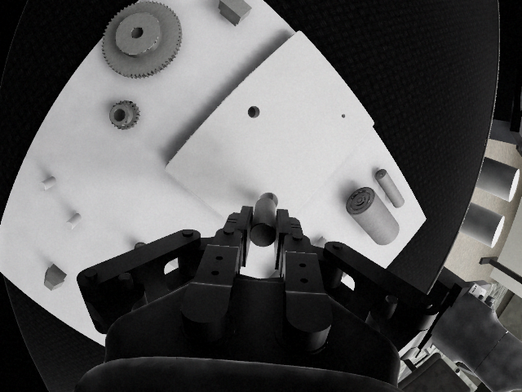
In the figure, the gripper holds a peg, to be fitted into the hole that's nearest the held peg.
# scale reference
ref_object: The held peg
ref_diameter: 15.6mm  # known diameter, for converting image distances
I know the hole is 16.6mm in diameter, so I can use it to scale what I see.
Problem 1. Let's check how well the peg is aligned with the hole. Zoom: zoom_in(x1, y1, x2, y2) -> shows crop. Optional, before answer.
zoom_in(220, 170, 330, 280)
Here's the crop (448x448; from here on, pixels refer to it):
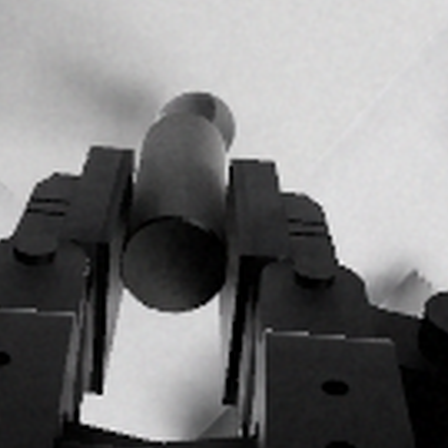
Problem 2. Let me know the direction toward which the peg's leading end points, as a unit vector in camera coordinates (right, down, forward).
[0.05, -0.29, 0.96]
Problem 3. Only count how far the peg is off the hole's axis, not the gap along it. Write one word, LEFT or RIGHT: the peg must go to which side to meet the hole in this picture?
RIGHT
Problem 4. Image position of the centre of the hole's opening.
[194, 132]
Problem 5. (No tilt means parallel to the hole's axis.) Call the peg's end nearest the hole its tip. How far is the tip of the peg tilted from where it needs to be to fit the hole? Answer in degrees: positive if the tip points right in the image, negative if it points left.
+16°
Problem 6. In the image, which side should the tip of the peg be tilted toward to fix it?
Left
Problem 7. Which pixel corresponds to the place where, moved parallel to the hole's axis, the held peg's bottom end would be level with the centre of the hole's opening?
[169, 132]
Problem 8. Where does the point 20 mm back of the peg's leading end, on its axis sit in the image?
[180, 191]
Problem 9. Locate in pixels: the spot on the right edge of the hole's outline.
[235, 129]
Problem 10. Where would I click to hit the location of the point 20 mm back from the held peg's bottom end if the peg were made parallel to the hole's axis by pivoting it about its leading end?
[214, 191]
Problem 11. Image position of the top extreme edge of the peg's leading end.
[184, 111]
